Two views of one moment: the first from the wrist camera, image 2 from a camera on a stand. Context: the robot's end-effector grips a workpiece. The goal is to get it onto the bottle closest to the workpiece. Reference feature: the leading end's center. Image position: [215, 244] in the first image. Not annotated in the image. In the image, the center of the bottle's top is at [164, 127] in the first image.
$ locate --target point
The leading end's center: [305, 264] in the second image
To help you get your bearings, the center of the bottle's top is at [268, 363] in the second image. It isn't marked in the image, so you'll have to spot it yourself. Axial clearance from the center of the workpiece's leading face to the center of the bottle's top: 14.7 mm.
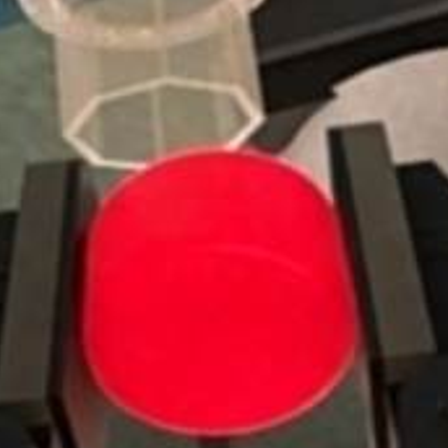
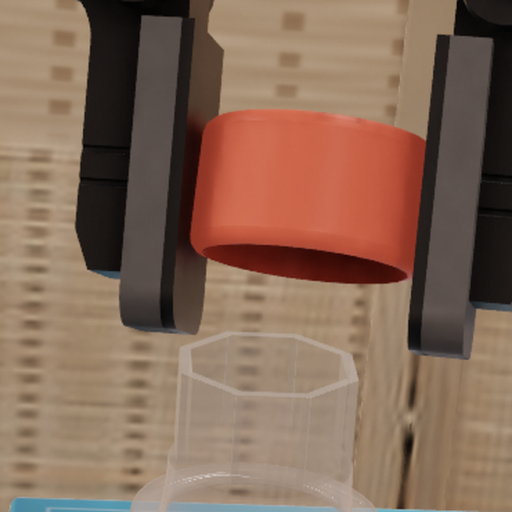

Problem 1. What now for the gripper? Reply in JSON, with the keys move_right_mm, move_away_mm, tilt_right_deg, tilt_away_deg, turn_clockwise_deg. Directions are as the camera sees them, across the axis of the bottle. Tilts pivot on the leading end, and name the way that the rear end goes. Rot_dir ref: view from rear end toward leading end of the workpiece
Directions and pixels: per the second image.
{"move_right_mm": -3.6, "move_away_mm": 3.4, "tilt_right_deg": -3, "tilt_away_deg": -27, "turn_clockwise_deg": 0}
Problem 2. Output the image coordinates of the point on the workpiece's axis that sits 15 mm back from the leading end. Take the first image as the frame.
[221, 335]
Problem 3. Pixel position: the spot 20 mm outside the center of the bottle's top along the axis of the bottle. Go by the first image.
[182, 283]
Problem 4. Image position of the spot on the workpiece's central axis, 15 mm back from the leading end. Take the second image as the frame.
[319, 147]
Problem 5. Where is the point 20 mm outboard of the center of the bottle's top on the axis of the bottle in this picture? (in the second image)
[279, 213]
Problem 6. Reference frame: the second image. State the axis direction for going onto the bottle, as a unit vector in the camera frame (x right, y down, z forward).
[-0.07, 0.94, 0.33]
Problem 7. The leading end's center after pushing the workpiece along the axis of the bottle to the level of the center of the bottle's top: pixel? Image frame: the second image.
[296, 374]
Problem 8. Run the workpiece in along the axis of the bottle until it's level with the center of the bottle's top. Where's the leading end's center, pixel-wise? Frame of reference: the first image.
[200, 132]
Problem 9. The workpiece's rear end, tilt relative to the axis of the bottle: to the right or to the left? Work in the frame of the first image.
Left
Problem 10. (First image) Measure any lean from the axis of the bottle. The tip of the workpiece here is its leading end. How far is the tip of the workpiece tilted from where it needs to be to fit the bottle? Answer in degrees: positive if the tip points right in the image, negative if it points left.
+2.6°
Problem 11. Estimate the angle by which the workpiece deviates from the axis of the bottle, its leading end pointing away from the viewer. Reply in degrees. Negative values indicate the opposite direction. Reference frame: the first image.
27.1
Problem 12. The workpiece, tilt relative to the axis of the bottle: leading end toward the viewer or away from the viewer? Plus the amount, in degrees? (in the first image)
Away, 27.1 deg
